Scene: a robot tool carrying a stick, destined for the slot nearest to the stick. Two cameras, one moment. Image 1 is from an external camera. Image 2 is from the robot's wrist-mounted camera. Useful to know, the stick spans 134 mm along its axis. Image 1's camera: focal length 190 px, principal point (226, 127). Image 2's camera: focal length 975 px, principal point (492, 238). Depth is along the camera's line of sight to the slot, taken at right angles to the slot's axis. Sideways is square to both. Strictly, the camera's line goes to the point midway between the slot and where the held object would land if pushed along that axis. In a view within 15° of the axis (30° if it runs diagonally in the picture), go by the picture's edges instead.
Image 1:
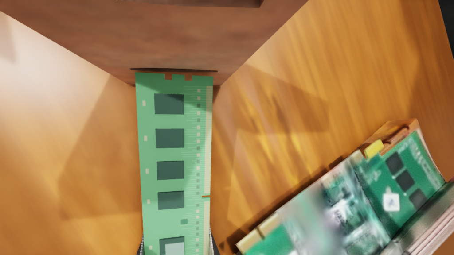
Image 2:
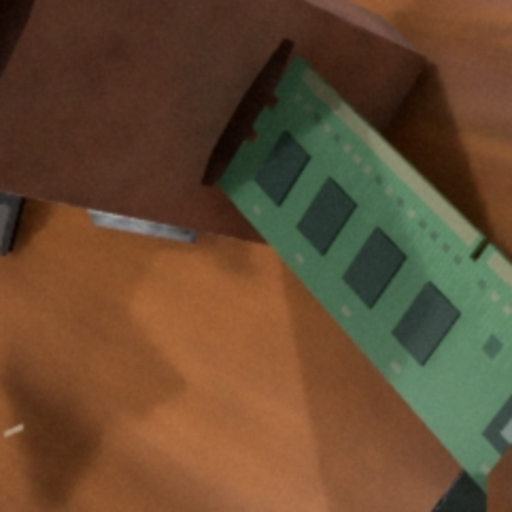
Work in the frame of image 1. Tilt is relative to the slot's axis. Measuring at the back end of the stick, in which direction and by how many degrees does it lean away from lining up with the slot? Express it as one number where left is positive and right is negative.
+2°
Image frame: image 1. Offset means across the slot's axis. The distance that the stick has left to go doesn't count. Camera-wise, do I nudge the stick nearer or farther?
nearer
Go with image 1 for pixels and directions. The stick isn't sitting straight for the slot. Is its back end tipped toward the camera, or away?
Away
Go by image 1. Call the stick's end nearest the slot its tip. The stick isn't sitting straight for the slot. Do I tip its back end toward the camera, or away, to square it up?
Toward
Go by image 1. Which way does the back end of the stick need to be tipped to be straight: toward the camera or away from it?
The back end needs to be tipped toward the camera.
